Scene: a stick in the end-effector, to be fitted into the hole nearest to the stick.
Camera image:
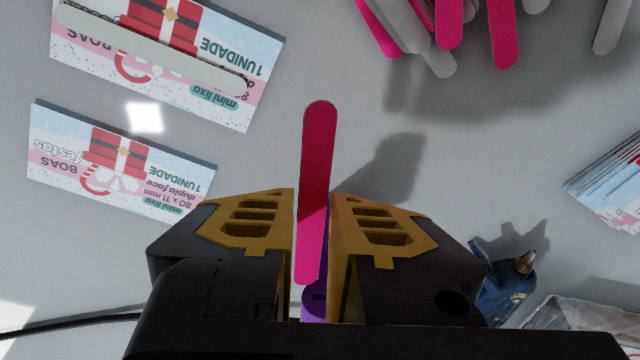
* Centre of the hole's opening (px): (325, 297)
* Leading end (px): (305, 284)
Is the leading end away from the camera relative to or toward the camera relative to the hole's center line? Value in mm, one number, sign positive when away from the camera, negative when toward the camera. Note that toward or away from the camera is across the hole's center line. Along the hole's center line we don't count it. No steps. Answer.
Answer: -3.9
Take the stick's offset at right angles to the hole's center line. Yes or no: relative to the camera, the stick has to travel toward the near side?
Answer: No
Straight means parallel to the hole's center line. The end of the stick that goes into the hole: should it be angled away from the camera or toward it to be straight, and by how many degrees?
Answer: Away from the camera, 2°
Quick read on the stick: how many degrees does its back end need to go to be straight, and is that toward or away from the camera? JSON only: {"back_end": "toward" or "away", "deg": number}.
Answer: {"back_end": "toward", "deg": 2}
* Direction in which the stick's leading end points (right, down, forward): [-0.08, 0.80, 0.59]
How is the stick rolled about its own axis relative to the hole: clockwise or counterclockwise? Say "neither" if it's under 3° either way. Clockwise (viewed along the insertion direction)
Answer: Counterclockwise
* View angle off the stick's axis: 39°
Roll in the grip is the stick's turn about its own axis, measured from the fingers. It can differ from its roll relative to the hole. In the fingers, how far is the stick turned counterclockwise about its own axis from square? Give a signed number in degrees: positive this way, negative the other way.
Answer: 12
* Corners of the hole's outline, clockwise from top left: (312, 294), (339, 295), (339, 301), (312, 299)
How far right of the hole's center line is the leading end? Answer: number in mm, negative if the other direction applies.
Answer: -9.2
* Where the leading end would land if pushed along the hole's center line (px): (303, 303)
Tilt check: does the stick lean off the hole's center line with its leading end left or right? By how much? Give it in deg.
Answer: Left, 1°
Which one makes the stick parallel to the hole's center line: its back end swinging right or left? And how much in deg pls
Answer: Left, 1°
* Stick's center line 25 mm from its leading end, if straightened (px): (308, 241)
